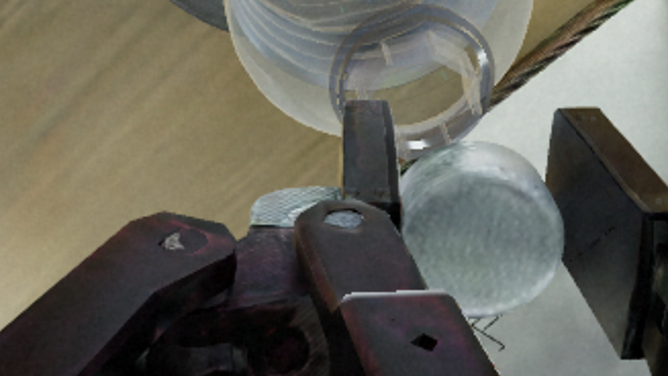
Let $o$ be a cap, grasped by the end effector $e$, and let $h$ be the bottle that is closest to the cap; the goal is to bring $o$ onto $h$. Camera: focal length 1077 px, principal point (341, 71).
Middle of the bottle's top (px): (420, 107)
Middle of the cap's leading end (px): (469, 214)
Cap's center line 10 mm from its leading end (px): (481, 249)
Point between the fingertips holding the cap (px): (467, 158)
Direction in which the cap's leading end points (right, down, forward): [-0.07, -0.39, 0.92]
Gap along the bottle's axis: 18.1 mm
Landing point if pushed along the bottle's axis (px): (446, 151)
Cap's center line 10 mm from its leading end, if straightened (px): (484, 255)
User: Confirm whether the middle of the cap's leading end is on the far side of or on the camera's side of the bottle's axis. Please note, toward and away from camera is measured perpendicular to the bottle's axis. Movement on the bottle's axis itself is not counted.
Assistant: Far side
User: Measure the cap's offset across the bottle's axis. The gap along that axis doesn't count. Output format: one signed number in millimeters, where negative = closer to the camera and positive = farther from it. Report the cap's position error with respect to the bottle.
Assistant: 10.2
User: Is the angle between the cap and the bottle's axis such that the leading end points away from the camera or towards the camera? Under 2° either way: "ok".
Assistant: Away
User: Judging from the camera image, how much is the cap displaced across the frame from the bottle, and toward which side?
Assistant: 1.6 mm toward the right
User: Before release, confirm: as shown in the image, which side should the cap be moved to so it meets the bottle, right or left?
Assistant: Left
